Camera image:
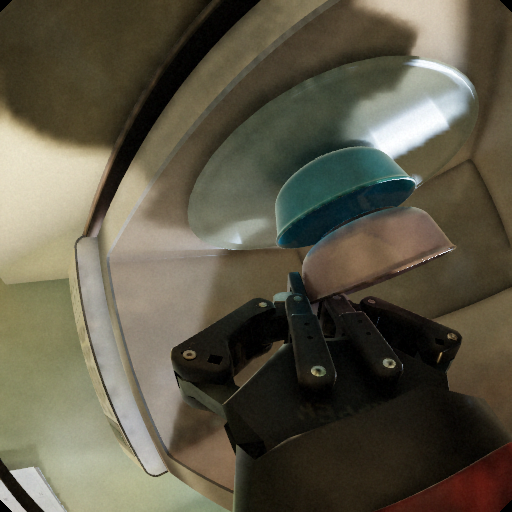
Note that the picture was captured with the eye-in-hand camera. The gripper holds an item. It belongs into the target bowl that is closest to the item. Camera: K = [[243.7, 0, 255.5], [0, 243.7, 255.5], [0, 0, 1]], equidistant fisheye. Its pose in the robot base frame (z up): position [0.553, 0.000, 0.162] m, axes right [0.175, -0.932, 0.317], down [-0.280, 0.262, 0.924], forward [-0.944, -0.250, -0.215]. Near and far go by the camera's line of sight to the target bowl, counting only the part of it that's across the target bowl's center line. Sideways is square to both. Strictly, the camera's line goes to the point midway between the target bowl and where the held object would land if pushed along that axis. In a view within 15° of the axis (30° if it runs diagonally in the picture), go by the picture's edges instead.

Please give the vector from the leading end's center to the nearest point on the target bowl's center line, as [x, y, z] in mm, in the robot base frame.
[-6.5, 1.2, 0.0]

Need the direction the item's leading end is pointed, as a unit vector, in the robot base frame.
[-0.05, -0.06, -1.00]

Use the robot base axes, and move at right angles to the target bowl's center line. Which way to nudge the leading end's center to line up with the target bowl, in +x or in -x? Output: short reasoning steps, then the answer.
Move right ≈ -5.1 mm, along [0.64, -0.77, 0.00]
Move away from the camera ≈ 4.3 mm, along [-0.77, -0.64, 0.00]
x: -5.1 × 0.64 + 4.3 × -0.77 = -6.6 mm
Answer: -x

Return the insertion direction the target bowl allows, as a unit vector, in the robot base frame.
[0.00, 0.00, -1.00]

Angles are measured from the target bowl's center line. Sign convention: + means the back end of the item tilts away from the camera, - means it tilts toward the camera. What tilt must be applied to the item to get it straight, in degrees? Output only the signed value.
+5

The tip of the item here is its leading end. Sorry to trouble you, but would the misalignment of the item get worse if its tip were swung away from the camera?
Yes

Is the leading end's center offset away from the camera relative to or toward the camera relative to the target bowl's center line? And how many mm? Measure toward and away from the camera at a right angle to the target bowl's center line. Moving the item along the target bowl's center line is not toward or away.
Unclear from this view: probably between 11.0 mm toward and 4.0 mm away. I'd look again from closer, or from another side.

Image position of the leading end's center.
(360,228)

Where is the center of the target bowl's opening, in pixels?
(348,218)

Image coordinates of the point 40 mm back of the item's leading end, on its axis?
(380,280)

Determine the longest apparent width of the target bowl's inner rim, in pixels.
148 px

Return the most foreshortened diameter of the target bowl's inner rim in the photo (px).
36 px

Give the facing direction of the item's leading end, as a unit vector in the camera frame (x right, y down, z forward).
[-0.27, -0.92, 0.28]

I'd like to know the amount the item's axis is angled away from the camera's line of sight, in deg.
76°

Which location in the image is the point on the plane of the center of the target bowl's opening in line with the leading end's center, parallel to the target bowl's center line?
(354,214)
